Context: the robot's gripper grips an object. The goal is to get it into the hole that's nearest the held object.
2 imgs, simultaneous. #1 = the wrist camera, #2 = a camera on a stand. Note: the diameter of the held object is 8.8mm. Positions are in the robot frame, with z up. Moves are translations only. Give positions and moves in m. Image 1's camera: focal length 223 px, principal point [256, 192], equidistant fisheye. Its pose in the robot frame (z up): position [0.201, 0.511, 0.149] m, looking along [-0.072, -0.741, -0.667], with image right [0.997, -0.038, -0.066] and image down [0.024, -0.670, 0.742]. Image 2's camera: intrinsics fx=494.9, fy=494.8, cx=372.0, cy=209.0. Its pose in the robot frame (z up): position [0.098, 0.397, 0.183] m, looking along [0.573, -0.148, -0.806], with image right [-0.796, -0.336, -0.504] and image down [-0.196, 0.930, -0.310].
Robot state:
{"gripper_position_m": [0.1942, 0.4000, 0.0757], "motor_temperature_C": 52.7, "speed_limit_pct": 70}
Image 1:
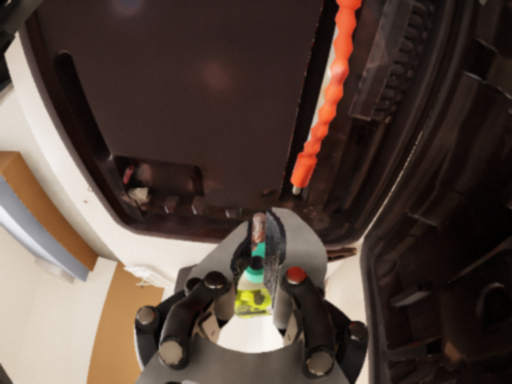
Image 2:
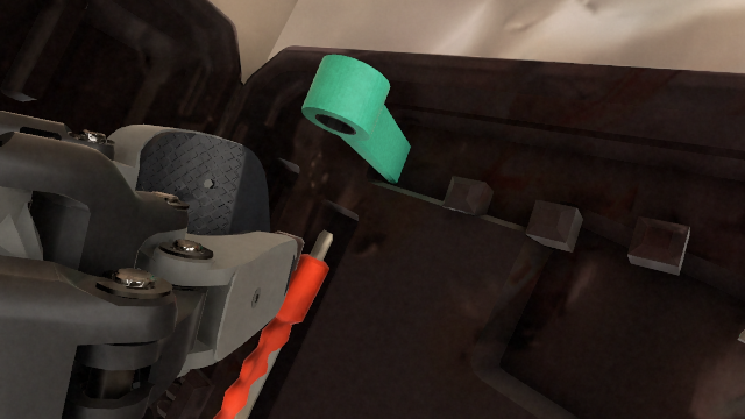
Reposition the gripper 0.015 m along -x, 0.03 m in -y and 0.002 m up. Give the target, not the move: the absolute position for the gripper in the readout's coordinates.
[0.1792, 0.3700, 0.0777]
